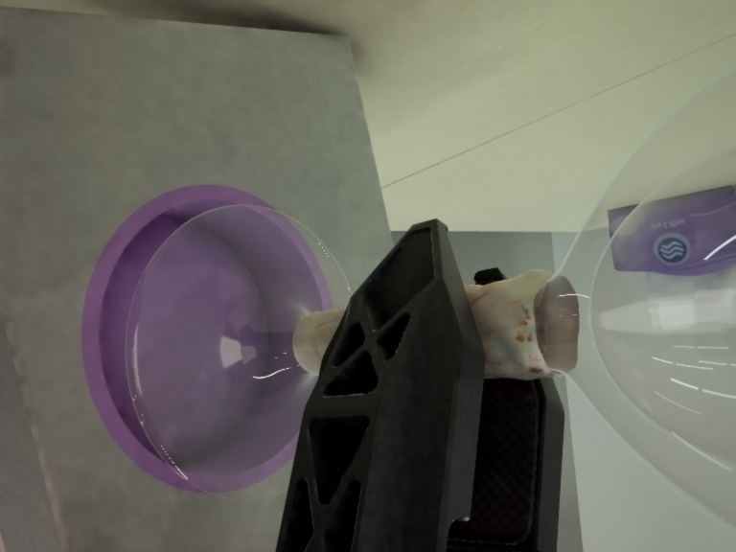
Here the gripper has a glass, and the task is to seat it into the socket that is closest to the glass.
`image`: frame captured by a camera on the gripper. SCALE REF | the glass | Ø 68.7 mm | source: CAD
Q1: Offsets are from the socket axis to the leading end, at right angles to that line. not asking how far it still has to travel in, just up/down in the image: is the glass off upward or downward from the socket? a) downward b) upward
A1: a

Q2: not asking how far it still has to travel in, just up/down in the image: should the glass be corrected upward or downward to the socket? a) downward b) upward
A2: b

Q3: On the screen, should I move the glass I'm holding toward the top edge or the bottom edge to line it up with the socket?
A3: top

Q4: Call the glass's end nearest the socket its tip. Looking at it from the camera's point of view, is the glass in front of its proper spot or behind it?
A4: front

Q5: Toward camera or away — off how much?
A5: 7.4 mm toward the camera.
